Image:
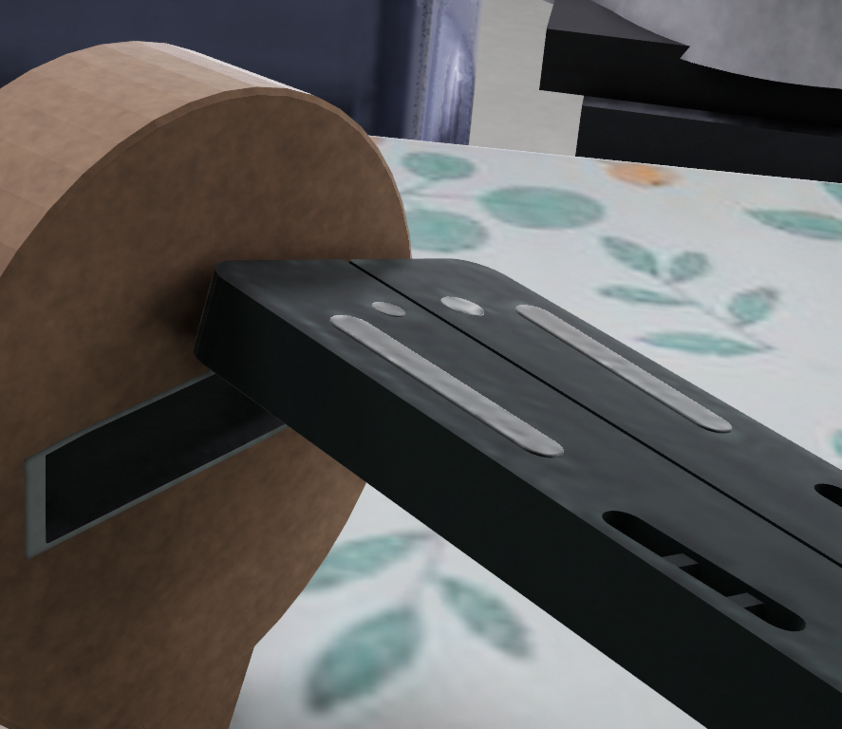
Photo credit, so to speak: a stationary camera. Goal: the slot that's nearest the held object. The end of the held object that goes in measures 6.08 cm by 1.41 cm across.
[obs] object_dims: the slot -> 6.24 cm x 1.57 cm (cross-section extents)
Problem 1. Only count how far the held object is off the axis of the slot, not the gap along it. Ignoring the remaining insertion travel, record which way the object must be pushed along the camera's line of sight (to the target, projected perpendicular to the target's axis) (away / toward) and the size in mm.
Toward, 10.5 mm
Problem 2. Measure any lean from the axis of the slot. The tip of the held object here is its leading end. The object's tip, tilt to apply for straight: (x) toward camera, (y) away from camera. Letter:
x
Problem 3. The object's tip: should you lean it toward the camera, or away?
toward
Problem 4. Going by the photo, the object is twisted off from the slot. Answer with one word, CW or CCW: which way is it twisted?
CW
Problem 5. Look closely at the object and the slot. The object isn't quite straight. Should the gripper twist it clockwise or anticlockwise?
anticlockwise
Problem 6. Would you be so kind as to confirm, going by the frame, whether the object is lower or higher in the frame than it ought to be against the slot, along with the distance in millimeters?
Higher, 27.2 mm
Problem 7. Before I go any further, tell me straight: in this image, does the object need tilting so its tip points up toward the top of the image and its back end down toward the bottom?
No
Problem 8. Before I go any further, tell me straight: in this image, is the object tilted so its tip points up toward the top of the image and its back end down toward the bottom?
Yes
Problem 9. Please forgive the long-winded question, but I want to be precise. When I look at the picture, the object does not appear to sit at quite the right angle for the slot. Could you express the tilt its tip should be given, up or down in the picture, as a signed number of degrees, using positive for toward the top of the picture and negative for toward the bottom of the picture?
-7°
